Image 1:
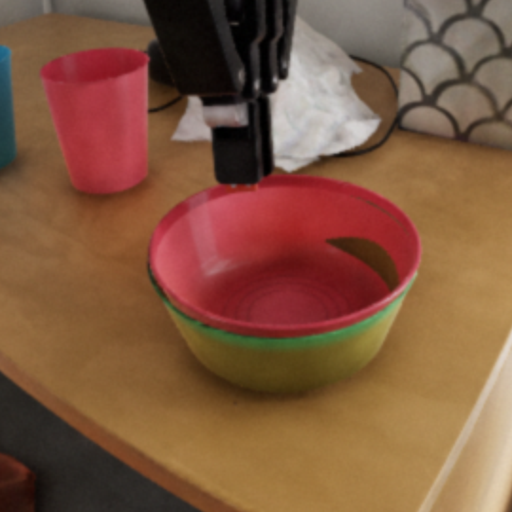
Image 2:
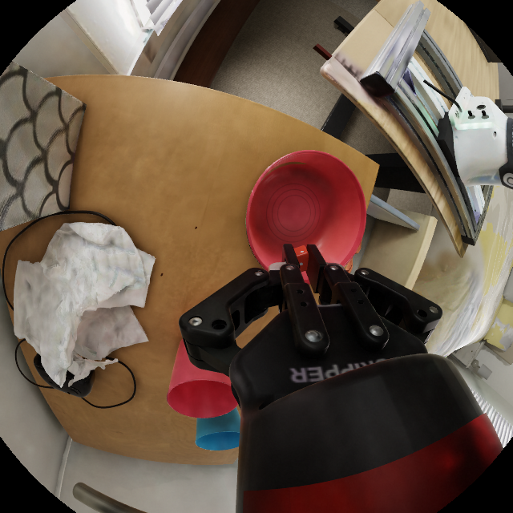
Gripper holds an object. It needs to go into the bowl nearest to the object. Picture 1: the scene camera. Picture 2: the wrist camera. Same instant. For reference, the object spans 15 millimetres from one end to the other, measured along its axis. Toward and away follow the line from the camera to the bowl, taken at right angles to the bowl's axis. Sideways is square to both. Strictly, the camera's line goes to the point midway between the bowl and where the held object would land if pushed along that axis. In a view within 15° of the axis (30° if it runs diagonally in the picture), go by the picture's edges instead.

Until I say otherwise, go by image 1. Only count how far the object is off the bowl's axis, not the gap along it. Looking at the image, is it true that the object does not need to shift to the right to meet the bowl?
No

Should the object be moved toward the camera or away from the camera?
toward the camera

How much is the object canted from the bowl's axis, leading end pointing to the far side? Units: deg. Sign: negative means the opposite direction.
-16

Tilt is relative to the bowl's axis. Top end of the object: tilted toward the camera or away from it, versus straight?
Away
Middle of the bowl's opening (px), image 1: [284, 238]
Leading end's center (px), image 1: [241, 189]
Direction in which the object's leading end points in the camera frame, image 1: [0.05, 0.99, 0.16]
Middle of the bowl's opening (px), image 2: [314, 220]
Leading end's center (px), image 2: [298, 255]
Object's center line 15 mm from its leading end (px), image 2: [301, 263]
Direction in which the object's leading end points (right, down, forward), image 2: [0.01, -0.43, 0.90]
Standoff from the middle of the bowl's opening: 11.1 mm
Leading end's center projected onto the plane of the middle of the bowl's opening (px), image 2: [292, 251]
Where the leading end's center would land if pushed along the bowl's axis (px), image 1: [242, 209]
